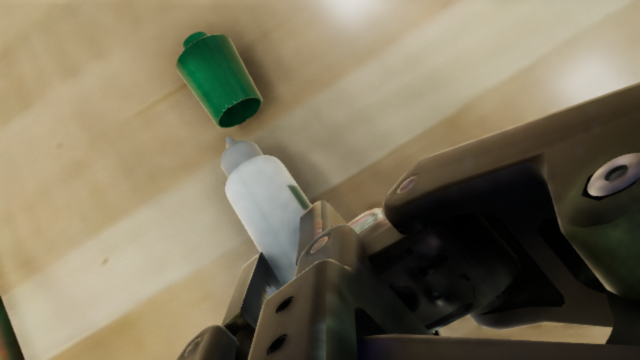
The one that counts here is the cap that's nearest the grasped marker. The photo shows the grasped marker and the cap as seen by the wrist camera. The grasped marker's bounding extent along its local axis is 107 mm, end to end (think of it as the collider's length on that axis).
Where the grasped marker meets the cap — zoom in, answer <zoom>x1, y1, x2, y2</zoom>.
<zoom>120, 10, 340, 230</zoom>
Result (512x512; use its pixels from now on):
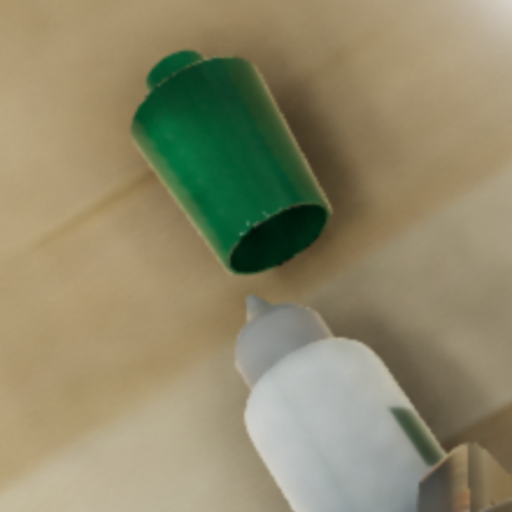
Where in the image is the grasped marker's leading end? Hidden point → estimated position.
(250, 297)
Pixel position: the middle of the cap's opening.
(278, 239)
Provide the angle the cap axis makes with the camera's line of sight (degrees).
66°
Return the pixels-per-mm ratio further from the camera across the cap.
3.3
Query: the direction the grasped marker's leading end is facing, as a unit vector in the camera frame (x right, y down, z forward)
[-0.52, -0.72, 0.47]
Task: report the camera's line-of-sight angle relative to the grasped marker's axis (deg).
54°
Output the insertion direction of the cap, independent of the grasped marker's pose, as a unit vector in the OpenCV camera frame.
[-0.52, -0.82, 0.25]
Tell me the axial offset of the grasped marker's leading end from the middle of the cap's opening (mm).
5 mm
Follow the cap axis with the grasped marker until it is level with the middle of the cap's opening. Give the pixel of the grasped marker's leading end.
(232, 268)
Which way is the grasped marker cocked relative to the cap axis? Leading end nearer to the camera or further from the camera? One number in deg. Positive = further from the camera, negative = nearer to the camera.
14
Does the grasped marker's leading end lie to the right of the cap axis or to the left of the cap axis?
Left
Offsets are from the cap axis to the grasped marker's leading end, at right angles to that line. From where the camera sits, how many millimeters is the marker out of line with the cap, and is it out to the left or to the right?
7 mm, to the left
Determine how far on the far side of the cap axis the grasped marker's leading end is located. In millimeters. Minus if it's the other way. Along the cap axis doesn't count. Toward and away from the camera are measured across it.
0
